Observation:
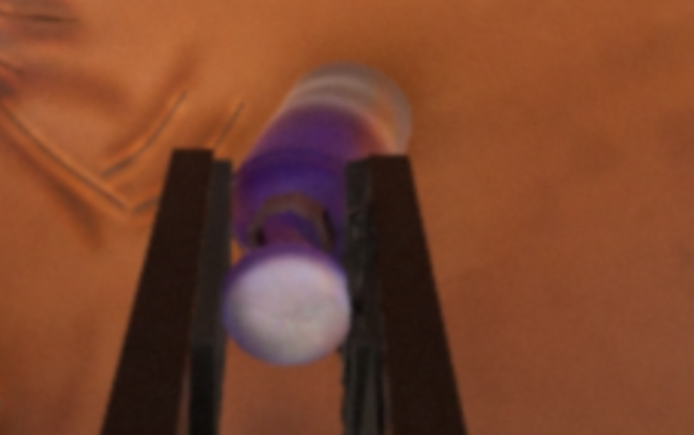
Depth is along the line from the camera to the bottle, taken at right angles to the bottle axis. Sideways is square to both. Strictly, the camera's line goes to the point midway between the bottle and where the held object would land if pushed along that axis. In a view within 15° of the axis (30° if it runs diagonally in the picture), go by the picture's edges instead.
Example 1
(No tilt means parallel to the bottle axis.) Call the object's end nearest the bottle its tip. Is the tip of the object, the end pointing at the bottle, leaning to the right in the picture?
No
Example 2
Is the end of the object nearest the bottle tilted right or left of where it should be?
left
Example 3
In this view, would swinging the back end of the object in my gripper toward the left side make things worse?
No
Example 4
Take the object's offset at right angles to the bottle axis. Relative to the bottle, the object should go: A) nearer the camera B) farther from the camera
B
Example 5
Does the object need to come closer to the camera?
No.
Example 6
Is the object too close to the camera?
Yes.
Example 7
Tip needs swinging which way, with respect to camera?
Toward the camera.
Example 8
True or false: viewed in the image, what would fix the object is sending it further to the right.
False
